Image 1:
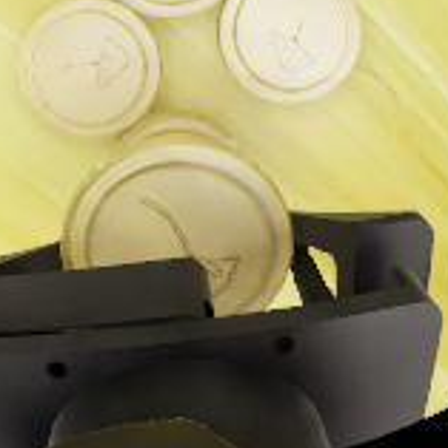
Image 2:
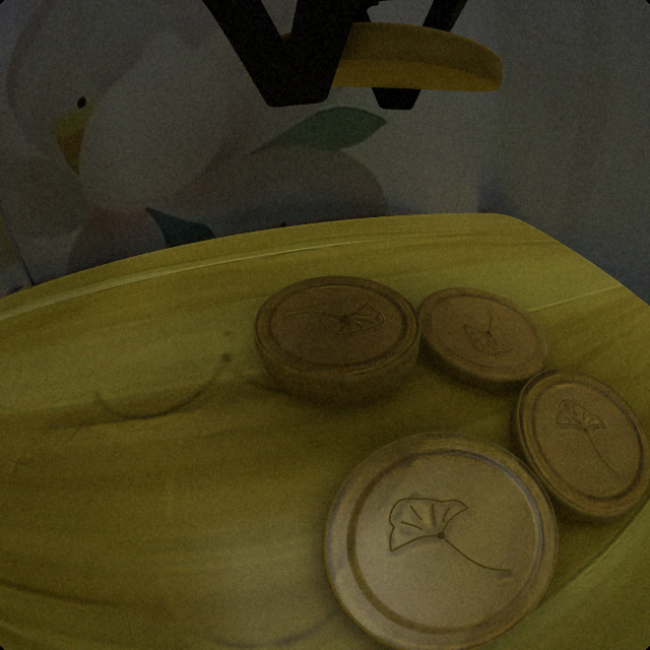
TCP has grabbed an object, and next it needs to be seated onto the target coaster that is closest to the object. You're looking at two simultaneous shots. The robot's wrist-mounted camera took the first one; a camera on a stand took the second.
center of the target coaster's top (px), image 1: [177, 187]
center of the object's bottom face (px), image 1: [177, 242]
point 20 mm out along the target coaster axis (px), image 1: [178, 200]
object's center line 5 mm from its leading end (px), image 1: [177, 249]
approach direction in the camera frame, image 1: [0.01, -0.33, 0.94]
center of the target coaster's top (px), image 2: [337, 315]
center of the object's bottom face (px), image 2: [375, 78]
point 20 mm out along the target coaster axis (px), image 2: [336, 278]
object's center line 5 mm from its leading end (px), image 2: [375, 64]
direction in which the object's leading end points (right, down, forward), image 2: [0.04, 0.78, 0.62]
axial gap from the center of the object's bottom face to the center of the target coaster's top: 100.6 mm
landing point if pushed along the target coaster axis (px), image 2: [366, 326]
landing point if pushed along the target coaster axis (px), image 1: [176, 160]
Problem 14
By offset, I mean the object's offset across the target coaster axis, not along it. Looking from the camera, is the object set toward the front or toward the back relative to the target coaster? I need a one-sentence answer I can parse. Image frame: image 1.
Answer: It is set toward the front.
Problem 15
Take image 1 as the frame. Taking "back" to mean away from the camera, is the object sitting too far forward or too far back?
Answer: too far forward
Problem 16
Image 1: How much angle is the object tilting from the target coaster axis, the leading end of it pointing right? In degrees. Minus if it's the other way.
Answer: -1
